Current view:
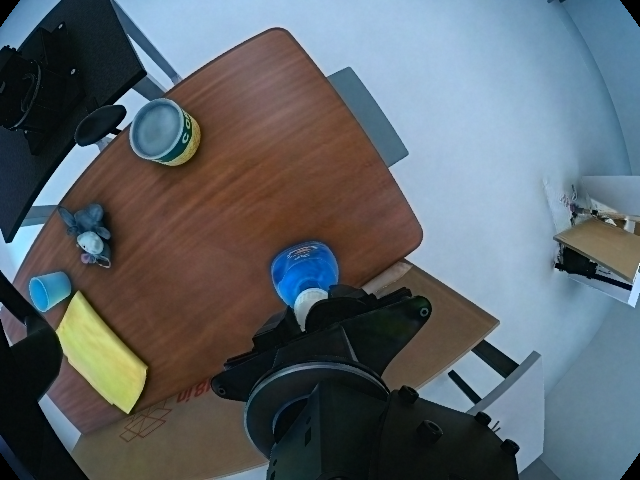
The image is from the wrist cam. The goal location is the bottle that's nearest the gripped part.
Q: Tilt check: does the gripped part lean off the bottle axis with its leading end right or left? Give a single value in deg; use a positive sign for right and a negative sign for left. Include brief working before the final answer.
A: Leading end at [314, 306]
10 mm back along its center line: [314, 310]
If it were straight, that would be at [315, 312]
The difference has a component of 1.0 px left
At about 1.61 px/mm, that's 1.0 / 1.61 = 0.6 mm
Its tail end leans asin(0.6 / 10) = 3° that way, so its leading end points right
=> 3

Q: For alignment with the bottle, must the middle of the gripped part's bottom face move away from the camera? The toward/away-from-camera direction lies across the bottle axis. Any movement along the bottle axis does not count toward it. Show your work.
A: Leading end at [314, 306], bottle at [311, 297]
Gap along the axis ≈ 26.0 mm
Pushed straight on, it lands at [311, 293]
Its miss has a component of 3.6 px towards the camera
Scale that way ≈ 1.24 px/mm
Offset = 3.6 / 1.24 = 2.9 mm
=> yes

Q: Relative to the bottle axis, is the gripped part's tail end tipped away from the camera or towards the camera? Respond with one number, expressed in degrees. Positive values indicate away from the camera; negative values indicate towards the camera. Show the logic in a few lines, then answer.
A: If it were straight, the gripped part would be seen about 23° from end-on
It's seen about 11° from end-on
Its tail end leans 23 - 11 = 12° towards the camera, so its leading end points away from the camera
=> -12
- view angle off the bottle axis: 21°
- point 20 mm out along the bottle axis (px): [314, 307]
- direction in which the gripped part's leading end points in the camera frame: [0.00, 0.06, 1.00]
